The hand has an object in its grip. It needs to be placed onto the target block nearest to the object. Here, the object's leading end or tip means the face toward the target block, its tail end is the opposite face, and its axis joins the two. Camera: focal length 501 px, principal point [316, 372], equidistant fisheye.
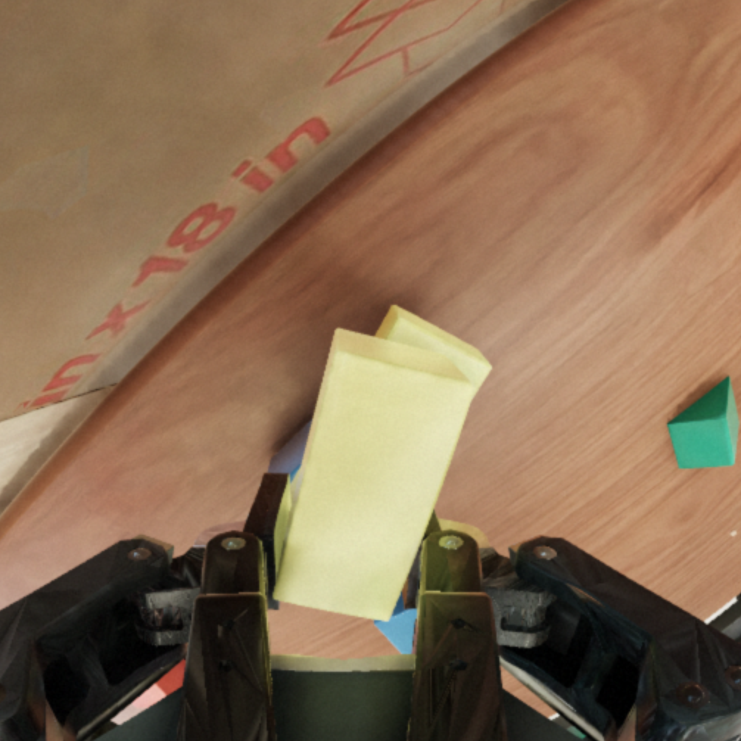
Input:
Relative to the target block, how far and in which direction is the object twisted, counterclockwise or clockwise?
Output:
It's twisted 13° counterclockwise.
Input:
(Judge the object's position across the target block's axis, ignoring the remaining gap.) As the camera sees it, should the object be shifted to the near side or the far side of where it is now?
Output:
the far side
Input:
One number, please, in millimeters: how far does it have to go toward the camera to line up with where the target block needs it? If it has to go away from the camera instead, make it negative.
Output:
-13 mm
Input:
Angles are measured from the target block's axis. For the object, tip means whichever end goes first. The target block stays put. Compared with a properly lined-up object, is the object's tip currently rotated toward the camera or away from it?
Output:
The tip is rotated 8° away from the camera.
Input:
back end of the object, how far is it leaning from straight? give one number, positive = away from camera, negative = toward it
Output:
-8°
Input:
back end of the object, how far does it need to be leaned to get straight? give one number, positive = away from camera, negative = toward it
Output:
+8°
